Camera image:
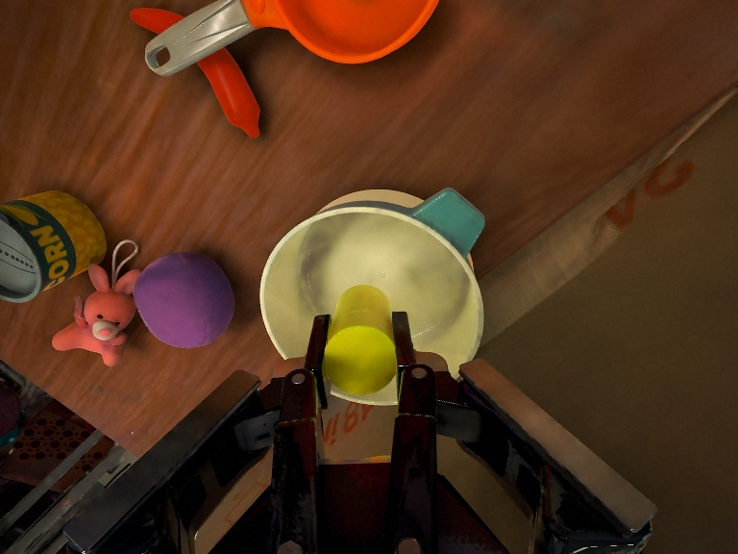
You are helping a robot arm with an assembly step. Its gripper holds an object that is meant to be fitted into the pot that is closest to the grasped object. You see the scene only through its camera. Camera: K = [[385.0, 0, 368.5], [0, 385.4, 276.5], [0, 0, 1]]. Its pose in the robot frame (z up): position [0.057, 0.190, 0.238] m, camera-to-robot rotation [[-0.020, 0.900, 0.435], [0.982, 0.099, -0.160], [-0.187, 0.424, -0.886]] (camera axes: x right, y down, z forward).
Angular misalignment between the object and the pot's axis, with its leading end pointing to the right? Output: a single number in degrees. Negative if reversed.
-6
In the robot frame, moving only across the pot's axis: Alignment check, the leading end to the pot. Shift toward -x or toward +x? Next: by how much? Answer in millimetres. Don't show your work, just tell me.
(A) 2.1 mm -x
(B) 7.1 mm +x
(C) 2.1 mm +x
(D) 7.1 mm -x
B
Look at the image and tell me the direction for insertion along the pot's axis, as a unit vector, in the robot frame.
[0.00, 0.00, -1.00]
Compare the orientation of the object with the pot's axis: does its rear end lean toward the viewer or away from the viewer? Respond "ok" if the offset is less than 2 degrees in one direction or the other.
Toward
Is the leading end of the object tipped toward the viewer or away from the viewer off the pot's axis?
Away
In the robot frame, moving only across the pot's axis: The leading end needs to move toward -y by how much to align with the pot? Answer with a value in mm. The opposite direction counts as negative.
-0.8
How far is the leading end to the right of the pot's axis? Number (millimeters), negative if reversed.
-2.8
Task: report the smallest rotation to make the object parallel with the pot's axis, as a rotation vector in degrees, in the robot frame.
[10, 12, 0]
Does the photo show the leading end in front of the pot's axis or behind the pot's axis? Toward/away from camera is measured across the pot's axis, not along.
In front
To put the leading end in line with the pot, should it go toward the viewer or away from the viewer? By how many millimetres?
Away, 6.5 mm
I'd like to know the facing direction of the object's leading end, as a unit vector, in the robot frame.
[0.20, -0.17, -0.96]
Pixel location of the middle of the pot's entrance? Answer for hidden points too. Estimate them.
(366, 318)
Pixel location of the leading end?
(363, 311)
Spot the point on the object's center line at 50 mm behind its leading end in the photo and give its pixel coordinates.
(360, 352)
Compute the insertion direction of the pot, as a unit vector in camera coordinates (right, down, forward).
[0.19, -0.42, 0.89]
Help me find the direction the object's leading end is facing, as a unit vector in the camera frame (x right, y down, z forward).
[0.01, -0.25, 0.97]
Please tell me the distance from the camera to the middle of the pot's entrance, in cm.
21.3 cm
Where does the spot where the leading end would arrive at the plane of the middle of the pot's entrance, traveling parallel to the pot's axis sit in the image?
(365, 307)
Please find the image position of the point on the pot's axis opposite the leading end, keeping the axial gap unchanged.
(364, 322)
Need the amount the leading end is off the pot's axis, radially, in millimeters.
7.1 mm
